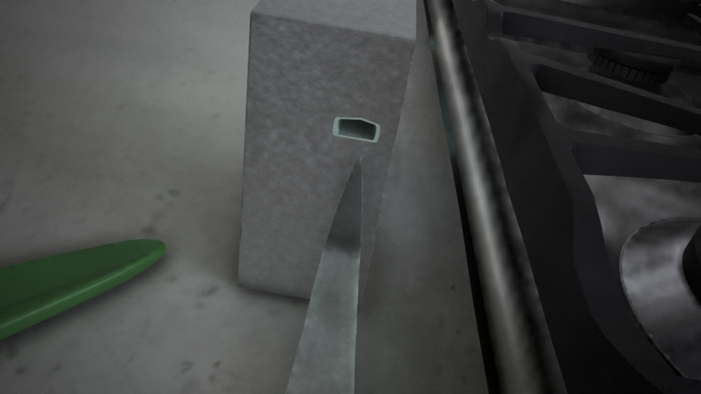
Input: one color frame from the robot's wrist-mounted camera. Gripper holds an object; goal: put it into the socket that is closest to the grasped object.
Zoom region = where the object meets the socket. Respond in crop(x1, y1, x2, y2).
crop(250, 0, 490, 240)
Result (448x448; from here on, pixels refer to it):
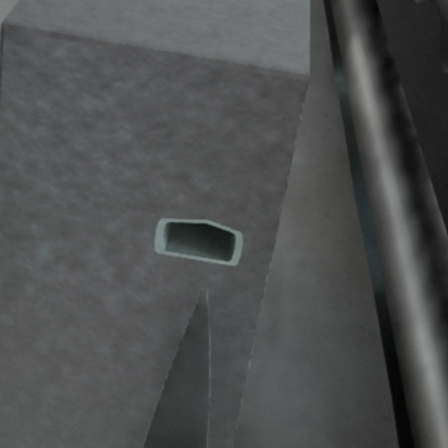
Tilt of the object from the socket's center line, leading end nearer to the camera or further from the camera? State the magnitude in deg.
Nearer, 1.7°
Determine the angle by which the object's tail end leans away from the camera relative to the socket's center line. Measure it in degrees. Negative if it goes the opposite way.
1.7
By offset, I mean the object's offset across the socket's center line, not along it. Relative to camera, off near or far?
Near
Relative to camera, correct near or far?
Far
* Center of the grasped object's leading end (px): (205, 284)
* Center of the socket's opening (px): (199, 239)
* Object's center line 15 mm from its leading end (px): (192, 366)
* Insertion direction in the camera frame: [0.09, -0.55, 0.83]
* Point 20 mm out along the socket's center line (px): (183, 322)
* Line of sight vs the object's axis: 31.1°
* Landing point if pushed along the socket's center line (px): (219, 198)
